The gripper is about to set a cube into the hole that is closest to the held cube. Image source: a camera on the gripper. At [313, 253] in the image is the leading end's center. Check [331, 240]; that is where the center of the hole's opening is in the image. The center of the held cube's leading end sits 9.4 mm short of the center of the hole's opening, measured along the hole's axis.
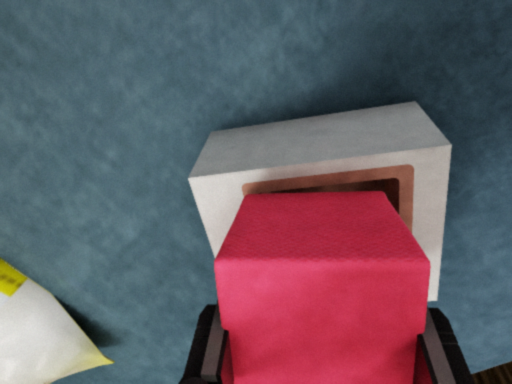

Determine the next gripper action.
Tilt the cube's tail end 13.6 deg away from the viewer, pivoting on its leading end. Turn it 6.0 deg anticlockwise, as seen from its tail end. Shift the cube 9.9 mm to the right. Then guide it straight in.
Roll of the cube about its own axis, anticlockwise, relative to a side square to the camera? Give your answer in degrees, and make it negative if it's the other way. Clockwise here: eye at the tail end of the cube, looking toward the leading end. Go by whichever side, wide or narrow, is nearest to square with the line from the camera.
-2.9
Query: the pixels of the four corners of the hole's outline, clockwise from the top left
[255, 193], [399, 176], [398, 282], [277, 289]
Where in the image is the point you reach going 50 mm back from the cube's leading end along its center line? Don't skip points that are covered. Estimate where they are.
[318, 312]
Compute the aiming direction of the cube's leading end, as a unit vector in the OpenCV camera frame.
[0.12, -0.32, 0.94]
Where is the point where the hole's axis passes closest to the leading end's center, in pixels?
[332, 251]
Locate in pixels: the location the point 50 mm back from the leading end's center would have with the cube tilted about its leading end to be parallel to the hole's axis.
[317, 333]
